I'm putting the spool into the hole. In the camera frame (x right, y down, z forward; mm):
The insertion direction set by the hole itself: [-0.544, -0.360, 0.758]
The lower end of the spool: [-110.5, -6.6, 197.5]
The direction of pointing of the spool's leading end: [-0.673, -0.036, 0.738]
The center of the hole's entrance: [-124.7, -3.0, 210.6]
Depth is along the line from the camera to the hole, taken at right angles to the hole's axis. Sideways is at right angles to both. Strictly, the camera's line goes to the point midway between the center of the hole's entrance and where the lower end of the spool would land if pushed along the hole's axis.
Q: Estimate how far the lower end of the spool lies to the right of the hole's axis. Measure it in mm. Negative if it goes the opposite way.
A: 6.6
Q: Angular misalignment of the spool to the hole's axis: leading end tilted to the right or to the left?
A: left
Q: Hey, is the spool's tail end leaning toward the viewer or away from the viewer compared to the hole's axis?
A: toward
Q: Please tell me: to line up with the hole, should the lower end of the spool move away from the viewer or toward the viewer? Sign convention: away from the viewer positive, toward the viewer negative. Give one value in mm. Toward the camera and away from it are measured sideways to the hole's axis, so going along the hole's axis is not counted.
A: 8.7
